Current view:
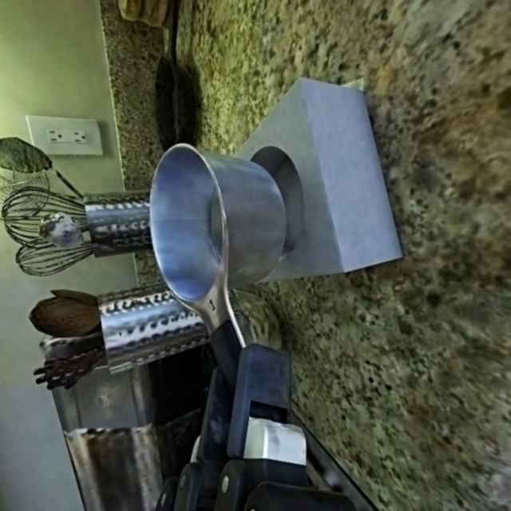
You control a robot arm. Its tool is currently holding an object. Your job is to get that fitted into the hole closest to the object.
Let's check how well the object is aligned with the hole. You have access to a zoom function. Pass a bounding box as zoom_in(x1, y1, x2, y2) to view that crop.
zoom_in(120, 80, 420, 380)
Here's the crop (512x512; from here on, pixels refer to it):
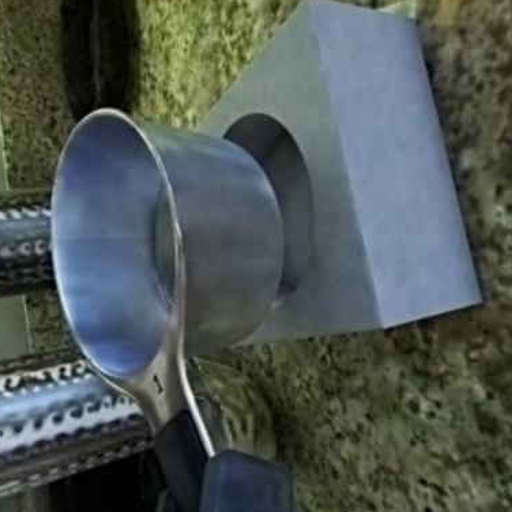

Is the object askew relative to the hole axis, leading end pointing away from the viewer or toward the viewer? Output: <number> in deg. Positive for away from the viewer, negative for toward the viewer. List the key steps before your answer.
If it were straight, the object would be seen about 62° from end-on
It's seen about 51° from end-on
Its rear end leans 62 - 51 = 11° toward the viewer, so its leading end points away from the viewer
Answer: 11

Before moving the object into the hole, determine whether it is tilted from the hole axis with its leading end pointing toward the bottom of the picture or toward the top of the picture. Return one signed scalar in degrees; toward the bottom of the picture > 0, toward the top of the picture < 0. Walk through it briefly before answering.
Leading end at (210, 245)
50 mm back along its center line: (90, 250)
If it were straight, that would be at (80, 260)
The difference has a component of 9.2 px toward the top of the picture
At about 3.05 px/mm, that's 9.2 / 3.05 = 3.0 mm
Its rear end leans asin(3.0 / 50) = 3° that way, so its leading end points toward the bottom of the picture
Answer: 3

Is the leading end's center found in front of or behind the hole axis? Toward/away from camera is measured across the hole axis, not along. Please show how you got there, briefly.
Leading end at (210, 245), hole at (251, 215)
Gap along the axis ≈ 28.7 mm
Pushed straight in, it lands at (270, 239)
Its miss has a component of 16.6 px toward the viewer
Scale that way ≈ 1.29 px/mm
Offset = 16.6 / 1.29 = 12.9 mm
Answer: in front

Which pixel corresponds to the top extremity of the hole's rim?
(243, 116)

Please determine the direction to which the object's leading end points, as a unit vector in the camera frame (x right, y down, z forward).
[0.74, -0.11, 0.66]
